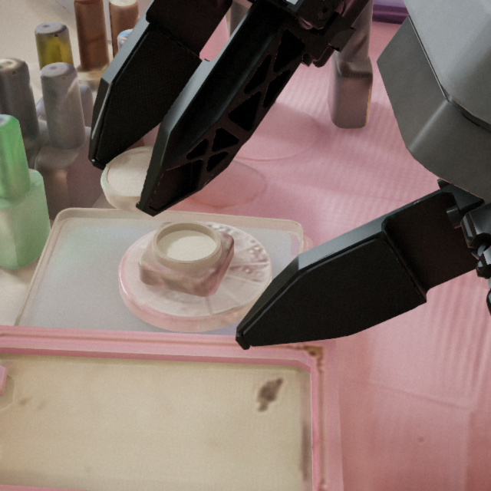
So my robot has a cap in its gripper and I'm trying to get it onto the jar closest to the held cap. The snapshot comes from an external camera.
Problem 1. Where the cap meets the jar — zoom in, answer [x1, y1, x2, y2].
[30, 60, 280, 310]
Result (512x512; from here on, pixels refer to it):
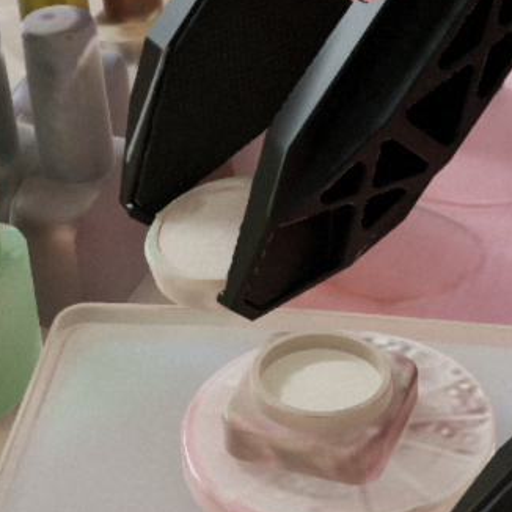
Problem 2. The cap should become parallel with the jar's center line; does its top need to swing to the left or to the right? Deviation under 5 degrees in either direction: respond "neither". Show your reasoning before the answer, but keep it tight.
Lower end at [239, 255]
10 mm back along its center line: [225, 209]
If it were straight, that would be at [236, 207]
The difference has a component of 11.0 px to the left
At about 5.93 px/mm, that's 11.0 / 5.93 = 1.9 mm
Its top leans asin(1.9 / 10) = 11° that way, so its lower end points to the right
So: right
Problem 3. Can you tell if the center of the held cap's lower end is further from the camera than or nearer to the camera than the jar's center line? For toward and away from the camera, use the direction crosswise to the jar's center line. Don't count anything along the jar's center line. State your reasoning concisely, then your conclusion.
Lower end at [239, 255], jar at [320, 371]
Gap along the axis ≈ 23.4 mm
Pushed straight on, it lands at [247, 361]
Its miss has a component of 14.1 px further from the camera
Scale that way ≈ 3.42 px/mm
Offset = 14.1 / 3.42 = 4.1 mm
So: further
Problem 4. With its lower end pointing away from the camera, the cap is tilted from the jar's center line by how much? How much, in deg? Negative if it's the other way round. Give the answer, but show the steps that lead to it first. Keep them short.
Lower end at [239, 255]
10 mm back along its center line: [225, 209]
If it were straight, that would be at [236, 207]
The difference has a component of 1.3 px nearer to the camera
At about 3.24 px/mm, that's 1.3 / 3.24 = 0.4 mm
Its top leans asin(0.4 / 10) = 2° that way, so its lower end points further from the camera
So: 2
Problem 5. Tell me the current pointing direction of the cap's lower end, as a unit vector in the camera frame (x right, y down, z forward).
[0.17, 0.73, 0.66]
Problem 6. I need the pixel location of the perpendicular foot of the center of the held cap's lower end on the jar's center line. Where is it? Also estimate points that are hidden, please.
[315, 265]
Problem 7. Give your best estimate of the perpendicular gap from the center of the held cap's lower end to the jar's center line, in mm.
13.6
